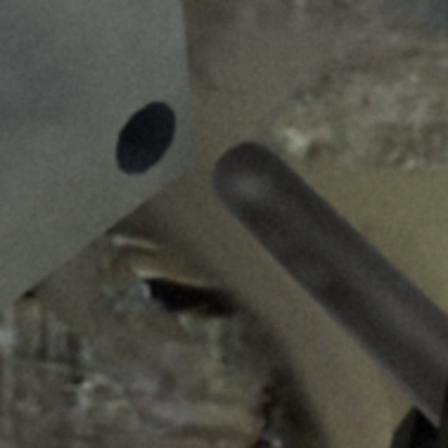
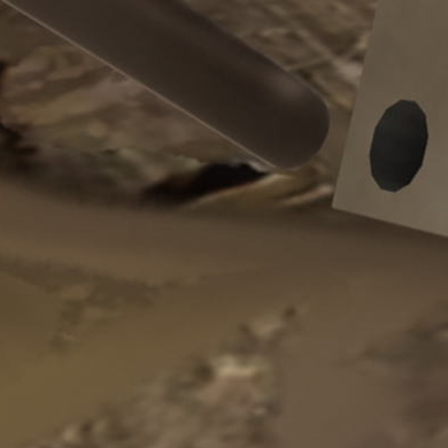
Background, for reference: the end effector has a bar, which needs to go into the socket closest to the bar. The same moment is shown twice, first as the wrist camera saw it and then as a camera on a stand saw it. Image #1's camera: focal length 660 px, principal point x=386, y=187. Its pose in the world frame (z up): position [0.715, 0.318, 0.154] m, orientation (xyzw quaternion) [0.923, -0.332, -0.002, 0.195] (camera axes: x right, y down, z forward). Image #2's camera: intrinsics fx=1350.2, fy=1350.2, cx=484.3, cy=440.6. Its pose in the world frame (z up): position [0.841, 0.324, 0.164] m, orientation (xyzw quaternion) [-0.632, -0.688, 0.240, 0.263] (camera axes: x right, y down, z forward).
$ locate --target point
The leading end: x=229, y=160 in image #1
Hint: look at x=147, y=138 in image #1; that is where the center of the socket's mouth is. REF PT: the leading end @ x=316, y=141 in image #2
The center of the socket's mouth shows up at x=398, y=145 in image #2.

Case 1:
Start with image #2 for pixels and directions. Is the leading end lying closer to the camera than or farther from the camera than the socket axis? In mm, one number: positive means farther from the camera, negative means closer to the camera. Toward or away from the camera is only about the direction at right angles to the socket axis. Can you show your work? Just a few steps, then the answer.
Image #2: leading end at x=316, y=141, socket at x=398, y=145
Image #1: leading end at x=229, y=160, socket at x=147, y=138
Let g be the gap along the axis, d the offset away from image #2's camera, and s the offset downward in image #2
s ≈ 2.8 mm
In image #2 it looks 11.3 mm out along the axis: 0.78 g + 0.62 d - 0.01 s = 11.3
In image #1 it looks -3.1 mm across the axis (down is positive): 0.66 d - 0.75 s = -3.1
Solving: g = 15.7 mm, d = -1.5 mm
Answer: -1.5
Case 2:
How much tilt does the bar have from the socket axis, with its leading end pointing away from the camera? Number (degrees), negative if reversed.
-5
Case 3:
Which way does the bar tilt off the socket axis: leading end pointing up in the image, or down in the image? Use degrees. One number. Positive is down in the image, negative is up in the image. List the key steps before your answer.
Leading end at x=316, y=141
30 mm back along its center line: x=137, y=31
If it were straight, that would be at x=127, y=88
The difference has a component of 57.1 px up in the image
At about 7.99 px/mm, that's 57.1 / 7.99 = 7.1 mm
Its rear end leans asin(7.1 / 30) = 14° that way, so its leading end points down in the image
Answer: 14
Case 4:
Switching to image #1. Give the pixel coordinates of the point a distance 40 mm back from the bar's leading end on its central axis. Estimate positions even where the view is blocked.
x=398, y=321
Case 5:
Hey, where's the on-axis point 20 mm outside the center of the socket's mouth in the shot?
x=239, y=187
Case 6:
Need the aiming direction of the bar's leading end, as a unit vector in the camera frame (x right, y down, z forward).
[-0.70, -0.59, 0.39]
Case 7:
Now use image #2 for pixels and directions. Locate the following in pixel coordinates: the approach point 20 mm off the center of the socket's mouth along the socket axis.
x=290, y=113
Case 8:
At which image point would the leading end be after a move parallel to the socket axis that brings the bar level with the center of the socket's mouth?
x=399, y=165
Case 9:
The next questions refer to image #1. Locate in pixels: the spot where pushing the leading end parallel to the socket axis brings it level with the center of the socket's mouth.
x=158, y=124
